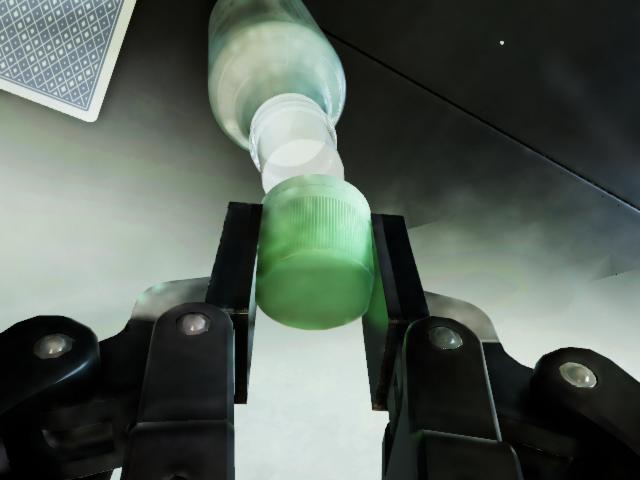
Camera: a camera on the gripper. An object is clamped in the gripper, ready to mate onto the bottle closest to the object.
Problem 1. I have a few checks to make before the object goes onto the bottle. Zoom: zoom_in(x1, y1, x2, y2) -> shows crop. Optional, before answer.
zoom_in(190, 90, 460, 360)
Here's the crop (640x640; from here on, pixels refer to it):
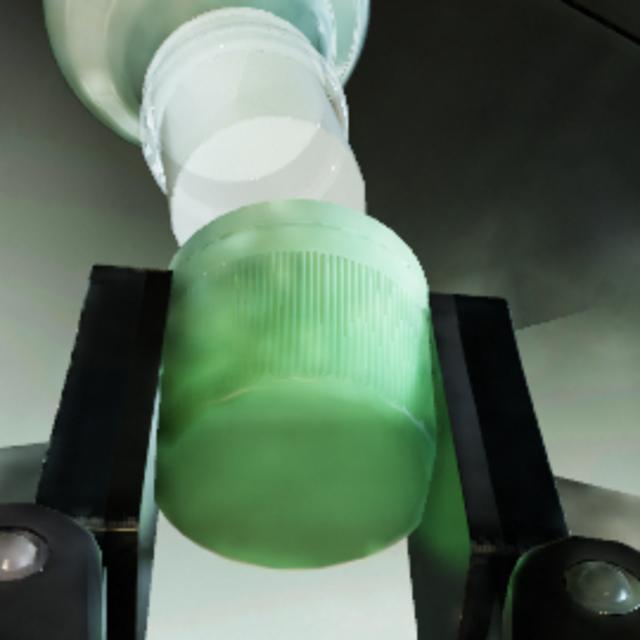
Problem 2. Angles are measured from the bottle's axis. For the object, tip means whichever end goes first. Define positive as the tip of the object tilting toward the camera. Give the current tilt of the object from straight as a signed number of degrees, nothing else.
10
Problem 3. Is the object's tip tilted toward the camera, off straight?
Yes.
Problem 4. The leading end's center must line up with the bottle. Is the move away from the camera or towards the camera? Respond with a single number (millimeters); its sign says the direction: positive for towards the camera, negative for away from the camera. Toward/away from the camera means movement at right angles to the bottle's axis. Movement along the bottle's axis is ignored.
-0.1
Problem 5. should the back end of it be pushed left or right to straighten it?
right
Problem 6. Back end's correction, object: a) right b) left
a
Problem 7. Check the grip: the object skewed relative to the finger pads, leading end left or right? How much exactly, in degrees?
0°
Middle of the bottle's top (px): (268, 208)
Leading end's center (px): (295, 302)
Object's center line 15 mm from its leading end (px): (294, 418)
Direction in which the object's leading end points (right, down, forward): [0.00, -0.70, 0.72]
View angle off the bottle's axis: 27°
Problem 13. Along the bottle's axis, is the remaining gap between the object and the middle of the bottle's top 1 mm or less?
No
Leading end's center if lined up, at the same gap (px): (296, 303)
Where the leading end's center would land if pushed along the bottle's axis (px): (267, 207)
